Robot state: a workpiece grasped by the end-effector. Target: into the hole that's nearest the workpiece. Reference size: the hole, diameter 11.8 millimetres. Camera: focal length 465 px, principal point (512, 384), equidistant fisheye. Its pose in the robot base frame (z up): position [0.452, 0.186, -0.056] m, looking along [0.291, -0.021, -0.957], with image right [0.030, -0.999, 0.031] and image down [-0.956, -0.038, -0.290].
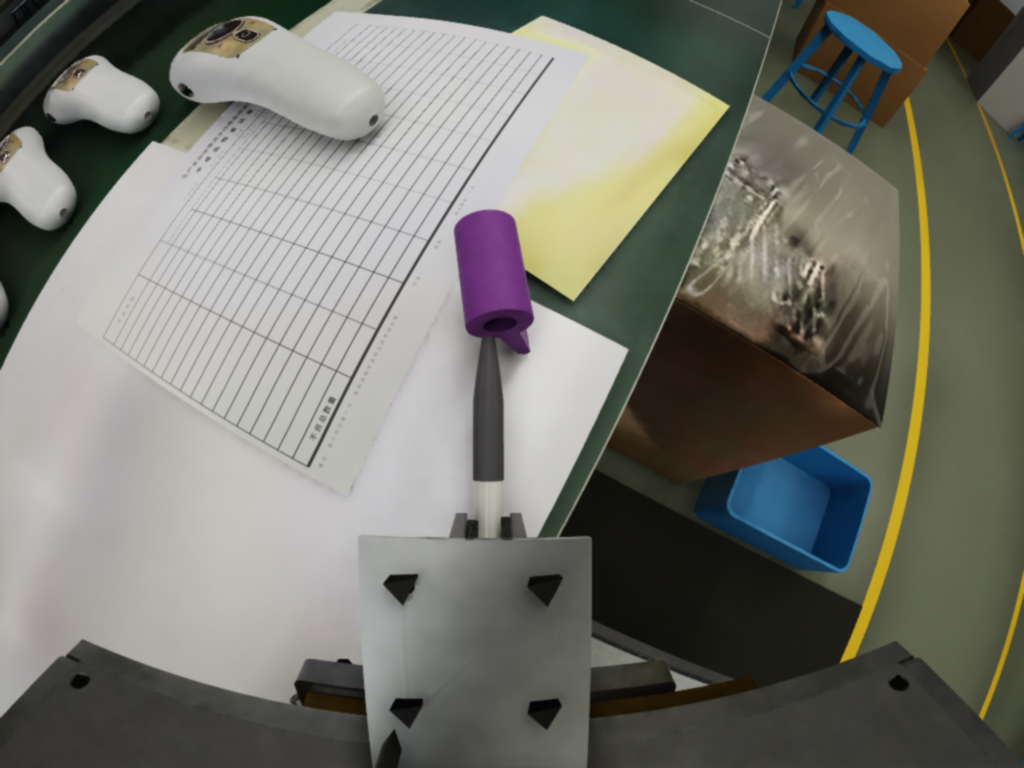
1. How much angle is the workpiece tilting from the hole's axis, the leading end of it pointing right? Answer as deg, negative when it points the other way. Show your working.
Leading end at (488, 336)
50 mm back along its center line: (488, 482)
If it were straight, that would be at (509, 481)
The difference has a component of 22.5 px left
At about 3.03 px/mm, that's 22.5 / 3.03 = 7.4 mm
Its back end leans asin(7.4 / 50) = 9° that way, so its leading end points right
Answer: 9
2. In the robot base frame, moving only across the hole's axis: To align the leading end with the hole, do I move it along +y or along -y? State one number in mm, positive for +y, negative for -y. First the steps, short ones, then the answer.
Move right ≈ 4.6 mm, along [0.18, -0.98, 0.05]
Move farther from the camera ≈ -1.7 mm, along [0.01, -0.05, -1.00]
y: 4.6 × -0.98 + -1.7 × -0.05 = -4.4 mm
Answer: -4.4
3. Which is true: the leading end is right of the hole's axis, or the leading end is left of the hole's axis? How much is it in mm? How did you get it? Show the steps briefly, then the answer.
Leading end at (488, 336), hole at (500, 324)
Gap along the axis ≈ 3.1 mm
Pushed straight in, it lands at (487, 328)
Its miss has a component of 13.3 px left
Scale that way ≈ 2.89 px/mm
Offset = 13.3 / 2.89 = 4.6 mm
Answer: left, 4.6 mm
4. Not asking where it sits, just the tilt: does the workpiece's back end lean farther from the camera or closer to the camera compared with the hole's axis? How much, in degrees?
farther, 12°
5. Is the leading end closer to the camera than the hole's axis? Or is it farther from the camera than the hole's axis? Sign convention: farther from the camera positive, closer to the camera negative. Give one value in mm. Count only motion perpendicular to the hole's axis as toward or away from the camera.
1.7
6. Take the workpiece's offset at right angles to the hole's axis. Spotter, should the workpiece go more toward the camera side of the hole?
Yes
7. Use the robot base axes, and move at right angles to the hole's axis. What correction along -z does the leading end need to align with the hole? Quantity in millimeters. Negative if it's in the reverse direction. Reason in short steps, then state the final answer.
Move right ≈ 4.6 mm, along [0.18, -0.98, 0.05]
Move farther from the camera ≈ -1.7 mm, along [0.01, -0.05, -1.00]
z: 4.6 × 0.05 + -1.7 × -1.0 = 1.9 mm
Answer: -1.9
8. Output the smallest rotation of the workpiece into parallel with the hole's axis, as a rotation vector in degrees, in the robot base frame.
[-2, 12, 8]
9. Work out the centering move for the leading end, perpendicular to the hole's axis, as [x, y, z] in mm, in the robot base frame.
[0.8, -4.4, 1.9]
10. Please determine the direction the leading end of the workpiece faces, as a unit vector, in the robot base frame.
[0.98, 0.04, 0.21]
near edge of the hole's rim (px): (499, 317)
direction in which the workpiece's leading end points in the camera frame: [0.00, -1.00, 0.08]
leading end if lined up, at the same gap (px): (501, 332)
